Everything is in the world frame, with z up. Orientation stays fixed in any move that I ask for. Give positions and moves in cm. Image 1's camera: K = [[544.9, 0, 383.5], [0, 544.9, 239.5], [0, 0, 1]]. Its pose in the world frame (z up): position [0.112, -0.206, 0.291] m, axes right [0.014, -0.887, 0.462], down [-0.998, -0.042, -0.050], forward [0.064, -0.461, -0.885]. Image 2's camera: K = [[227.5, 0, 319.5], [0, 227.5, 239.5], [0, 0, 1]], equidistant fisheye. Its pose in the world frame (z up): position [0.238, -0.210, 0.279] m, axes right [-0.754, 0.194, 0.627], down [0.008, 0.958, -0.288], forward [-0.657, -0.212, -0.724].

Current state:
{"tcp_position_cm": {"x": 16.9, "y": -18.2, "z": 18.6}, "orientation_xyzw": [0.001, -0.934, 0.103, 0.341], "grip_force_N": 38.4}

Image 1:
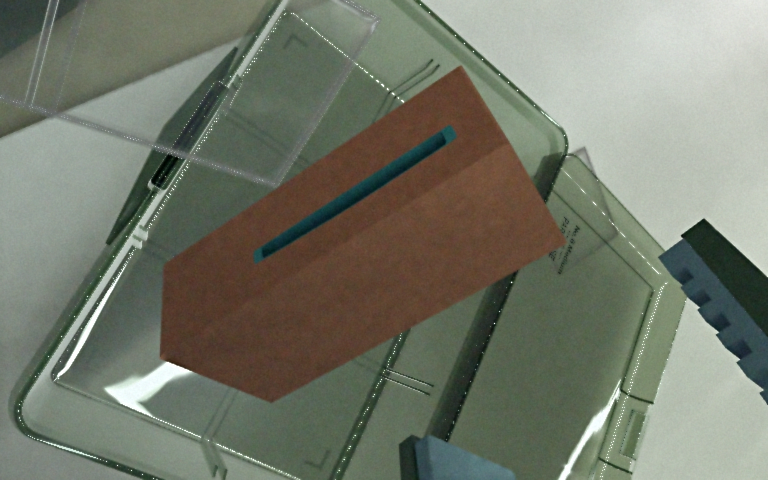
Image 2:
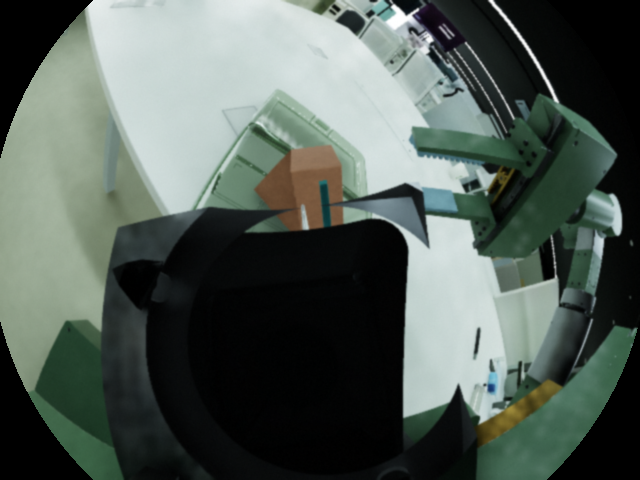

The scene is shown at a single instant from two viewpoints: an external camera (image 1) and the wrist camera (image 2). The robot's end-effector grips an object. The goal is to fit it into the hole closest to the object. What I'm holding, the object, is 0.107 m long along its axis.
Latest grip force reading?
38.4 N
